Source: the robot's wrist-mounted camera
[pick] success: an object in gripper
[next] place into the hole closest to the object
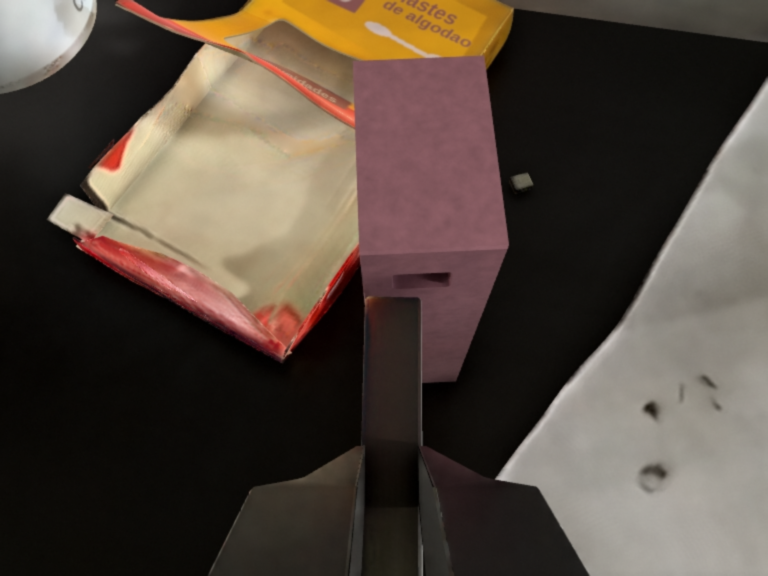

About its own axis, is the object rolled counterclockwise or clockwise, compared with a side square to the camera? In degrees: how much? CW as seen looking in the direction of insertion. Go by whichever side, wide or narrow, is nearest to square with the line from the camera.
1° clockwise
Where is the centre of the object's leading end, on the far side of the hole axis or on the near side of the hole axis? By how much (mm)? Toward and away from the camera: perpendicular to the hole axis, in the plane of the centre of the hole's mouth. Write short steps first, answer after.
Leading end at (393, 300), hole at (422, 280)
Gap along the axis ≈ 3.7 mm
Pushed straight in, it lands at (392, 281)
Its miss has a component of 0.9 px to the near side
Scale that way ≈ 2.06 px/mm
Offset = 0.9 / 2.06 = 0.4 mm
So: 0.4 mm to the near side
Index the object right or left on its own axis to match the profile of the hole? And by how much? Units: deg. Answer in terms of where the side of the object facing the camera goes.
1° left
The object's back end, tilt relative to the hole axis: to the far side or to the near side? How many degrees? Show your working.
Leading end at (393, 300)
30 mm back along its center line: (391, 470)
If it were straight, that would be at (402, 469)
The difference has a component of 0.9 px to the far side
At about 0.71 px/mm, that's 0.9 / 0.71 = 1.3 mm
Its back end leans asin(1.3 / 30) = 2° that way, so its leading end points to the near side
So: 2° to the far side
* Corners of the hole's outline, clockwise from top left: (392, 274), (453, 272), (450, 286), (392, 289)
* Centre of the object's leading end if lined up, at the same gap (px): (423, 299)
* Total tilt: 4°
